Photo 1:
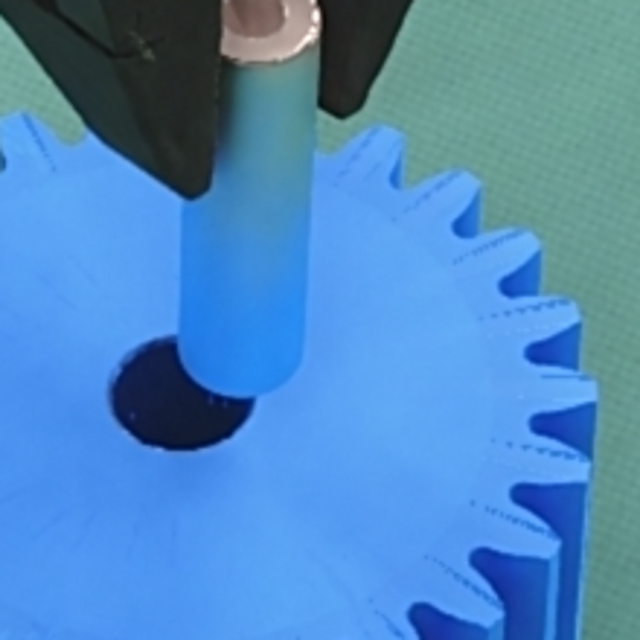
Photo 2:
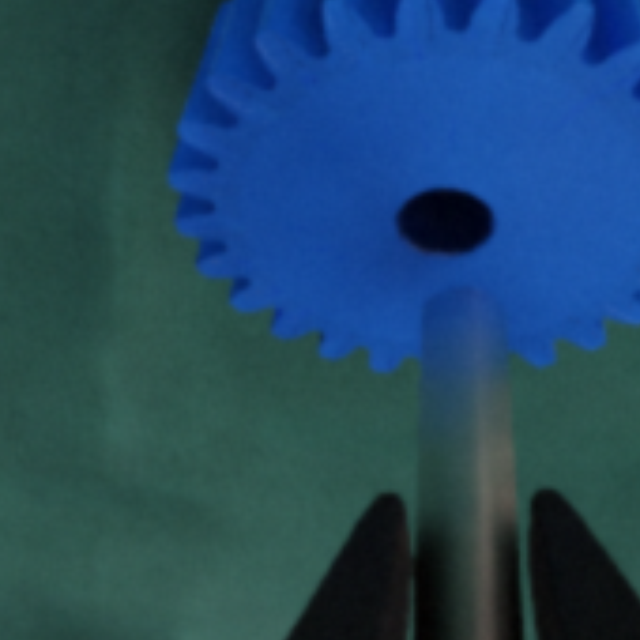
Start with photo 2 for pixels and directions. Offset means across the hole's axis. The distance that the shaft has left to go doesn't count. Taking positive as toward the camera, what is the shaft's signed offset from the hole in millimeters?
-6.2 mm

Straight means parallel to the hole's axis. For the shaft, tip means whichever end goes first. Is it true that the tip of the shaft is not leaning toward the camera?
No

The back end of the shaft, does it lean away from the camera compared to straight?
Yes

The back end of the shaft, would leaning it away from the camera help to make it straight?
No

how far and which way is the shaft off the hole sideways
2.6 mm right

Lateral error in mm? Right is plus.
2.6 mm

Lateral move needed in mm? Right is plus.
-2.6 mm
